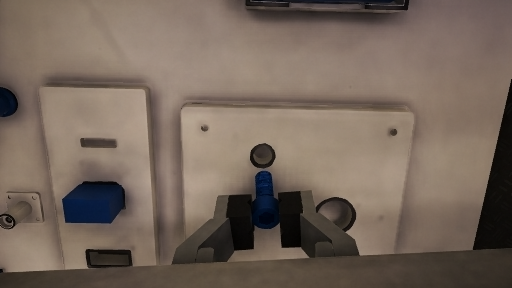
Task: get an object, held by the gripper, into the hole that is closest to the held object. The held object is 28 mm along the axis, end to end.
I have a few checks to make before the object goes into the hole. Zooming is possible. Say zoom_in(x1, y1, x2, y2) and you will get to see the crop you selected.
zoom_in(210, 130, 330, 250)
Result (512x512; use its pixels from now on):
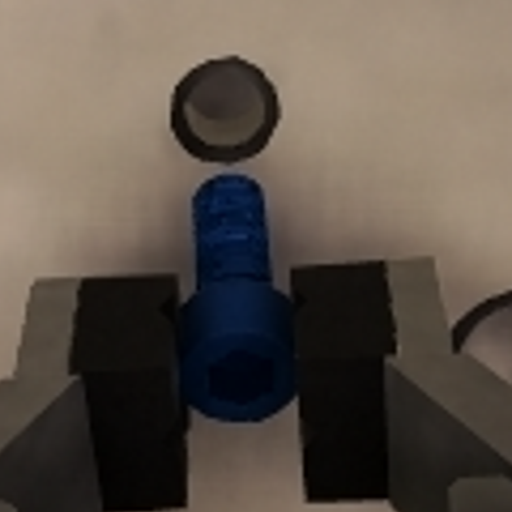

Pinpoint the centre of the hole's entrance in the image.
[225, 111]

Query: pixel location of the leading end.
[228, 201]

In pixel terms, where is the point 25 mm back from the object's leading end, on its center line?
[239, 357]

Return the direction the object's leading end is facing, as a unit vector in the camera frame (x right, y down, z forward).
[-0.02, -0.55, 0.83]

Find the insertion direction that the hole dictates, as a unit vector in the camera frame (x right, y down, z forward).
[-0.01, -0.29, 0.96]

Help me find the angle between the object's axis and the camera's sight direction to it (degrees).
39 degrees

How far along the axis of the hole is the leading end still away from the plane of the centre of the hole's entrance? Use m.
0.0028 m

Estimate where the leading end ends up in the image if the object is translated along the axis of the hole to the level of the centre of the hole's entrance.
[228, 192]

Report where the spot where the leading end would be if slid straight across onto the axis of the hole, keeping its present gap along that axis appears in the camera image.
[225, 119]

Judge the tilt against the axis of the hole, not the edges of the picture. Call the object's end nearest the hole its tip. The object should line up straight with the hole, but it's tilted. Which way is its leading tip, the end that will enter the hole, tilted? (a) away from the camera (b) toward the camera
b

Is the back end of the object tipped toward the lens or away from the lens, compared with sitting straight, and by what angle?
Away from the lens, 17°

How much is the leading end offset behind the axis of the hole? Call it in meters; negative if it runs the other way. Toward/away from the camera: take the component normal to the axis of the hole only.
0.0098

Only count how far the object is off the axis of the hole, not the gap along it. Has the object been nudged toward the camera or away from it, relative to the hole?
Away from it
